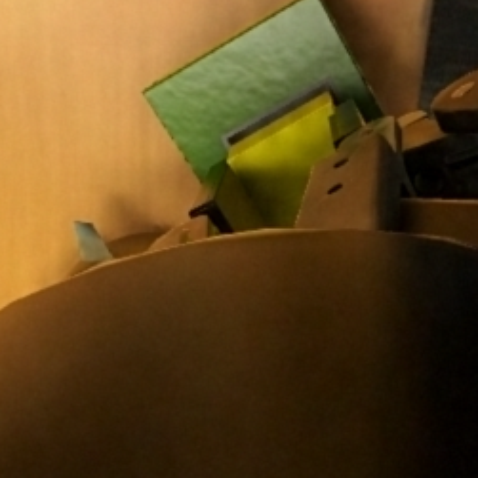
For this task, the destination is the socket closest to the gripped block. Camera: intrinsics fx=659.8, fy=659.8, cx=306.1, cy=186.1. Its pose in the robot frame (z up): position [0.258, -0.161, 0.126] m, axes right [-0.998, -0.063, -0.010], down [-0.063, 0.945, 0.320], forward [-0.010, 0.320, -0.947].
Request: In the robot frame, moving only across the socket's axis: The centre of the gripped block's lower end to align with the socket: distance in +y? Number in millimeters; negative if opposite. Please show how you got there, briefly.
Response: Move right ≈ -0.1 mm, along [-1.00, 0.00, 0.00]
Move away from the camera ≈ 0.6 mm, along [0.00, 1.00, 0.00]
y: -0.1 × 0.0 + 0.6 × 1.0 = 0.6 mm
=> 0.6

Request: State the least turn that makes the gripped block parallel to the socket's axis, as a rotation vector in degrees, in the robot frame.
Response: [1, 2, 0]

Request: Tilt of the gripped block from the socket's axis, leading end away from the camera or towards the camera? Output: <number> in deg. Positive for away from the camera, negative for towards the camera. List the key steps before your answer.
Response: Leading end at (300, 161)
10 mm back along its center line: (301, 173)
If it were straight, that would be at (299, 172)
The difference has a component of 0.6 px away from the camera
At about 3.75 px/mm, that's 0.6 / 3.75 = 0.2 mm
Its back end leans asin(0.2 / 10) = 1° that way, so its leading end points towards the camera
=> -1

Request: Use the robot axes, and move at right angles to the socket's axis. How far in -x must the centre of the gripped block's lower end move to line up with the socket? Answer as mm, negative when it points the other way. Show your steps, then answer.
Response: Move right ≈ -0.1 mm, along [-1.00, 0.00, 0.00]
Move away from the camera ≈ 0.6 mm, along [0.00, 1.00, 0.00]
x: -0.1 × -1.0 + 0.6 × 0.0 = 0.1 mm
=> -0.1

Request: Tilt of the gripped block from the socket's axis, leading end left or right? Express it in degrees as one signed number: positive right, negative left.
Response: -2

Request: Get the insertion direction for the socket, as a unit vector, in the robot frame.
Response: [0.00, 0.00, -1.00]

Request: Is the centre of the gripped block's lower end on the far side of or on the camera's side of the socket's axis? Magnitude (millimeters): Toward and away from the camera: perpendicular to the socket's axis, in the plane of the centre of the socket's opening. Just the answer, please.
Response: 0.6 mm to the camera's side

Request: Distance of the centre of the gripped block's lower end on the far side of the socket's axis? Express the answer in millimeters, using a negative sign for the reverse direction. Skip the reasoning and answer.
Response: -0.6

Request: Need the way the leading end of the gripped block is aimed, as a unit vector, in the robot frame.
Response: [0.04, -0.02, -1.00]

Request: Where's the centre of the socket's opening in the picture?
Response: (300, 157)

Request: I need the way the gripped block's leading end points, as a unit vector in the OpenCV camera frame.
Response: [-0.02, -0.34, 0.94]

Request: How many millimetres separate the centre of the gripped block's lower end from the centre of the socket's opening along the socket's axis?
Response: 5.7 mm

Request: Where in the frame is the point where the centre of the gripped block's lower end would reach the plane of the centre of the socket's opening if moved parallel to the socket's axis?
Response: (300, 155)
